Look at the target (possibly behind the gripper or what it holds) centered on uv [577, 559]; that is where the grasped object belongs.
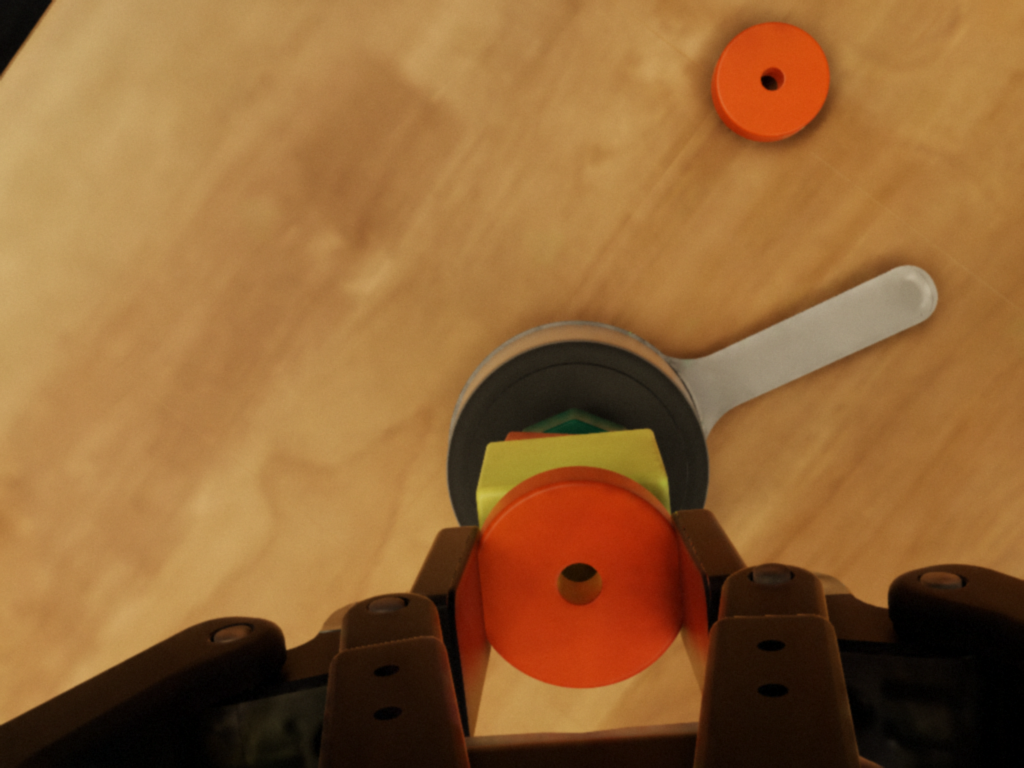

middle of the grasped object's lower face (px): (578, 565)
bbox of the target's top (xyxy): [474, 472, 681, 644]
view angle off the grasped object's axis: 21.6°
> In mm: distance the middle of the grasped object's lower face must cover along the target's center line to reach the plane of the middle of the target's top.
Can't tell exactly from nearly end-on: about 0 to 16 mm. A side view would settle it.
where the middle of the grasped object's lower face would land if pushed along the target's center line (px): (578, 560)
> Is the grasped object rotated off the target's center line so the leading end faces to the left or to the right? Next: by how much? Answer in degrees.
0.6° left
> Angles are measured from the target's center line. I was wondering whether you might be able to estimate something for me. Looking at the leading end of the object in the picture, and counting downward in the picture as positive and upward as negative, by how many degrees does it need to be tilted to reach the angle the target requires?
+8.1°
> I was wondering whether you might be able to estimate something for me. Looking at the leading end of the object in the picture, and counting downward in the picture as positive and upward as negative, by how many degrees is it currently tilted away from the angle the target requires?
-8.1°
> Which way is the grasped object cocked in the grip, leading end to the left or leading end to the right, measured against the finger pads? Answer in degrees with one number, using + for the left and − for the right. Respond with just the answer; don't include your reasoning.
-0.1
